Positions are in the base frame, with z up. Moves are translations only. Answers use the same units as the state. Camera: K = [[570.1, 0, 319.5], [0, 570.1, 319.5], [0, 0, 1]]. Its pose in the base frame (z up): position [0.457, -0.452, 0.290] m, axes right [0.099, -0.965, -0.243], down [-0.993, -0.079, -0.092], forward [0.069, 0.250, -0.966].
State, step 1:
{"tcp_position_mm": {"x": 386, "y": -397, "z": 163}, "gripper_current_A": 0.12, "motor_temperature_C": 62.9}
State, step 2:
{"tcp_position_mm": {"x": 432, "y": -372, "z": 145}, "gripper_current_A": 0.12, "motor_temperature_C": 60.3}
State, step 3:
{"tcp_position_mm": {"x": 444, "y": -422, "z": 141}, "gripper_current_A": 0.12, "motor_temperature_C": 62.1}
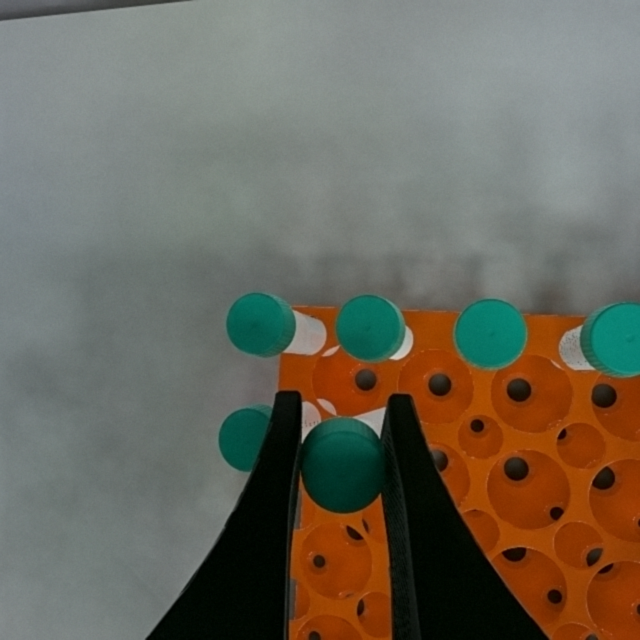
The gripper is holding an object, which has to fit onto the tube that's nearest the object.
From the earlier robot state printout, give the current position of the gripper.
{"x": 444, "y": -422, "z": 141}
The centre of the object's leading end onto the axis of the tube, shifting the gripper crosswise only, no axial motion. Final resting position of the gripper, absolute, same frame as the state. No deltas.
{"x": 444, "y": -422, "z": 141}
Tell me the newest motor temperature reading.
62.1 C
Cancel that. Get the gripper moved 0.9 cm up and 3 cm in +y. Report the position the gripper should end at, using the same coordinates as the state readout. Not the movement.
{"x": 444, "y": -392, "z": 150}
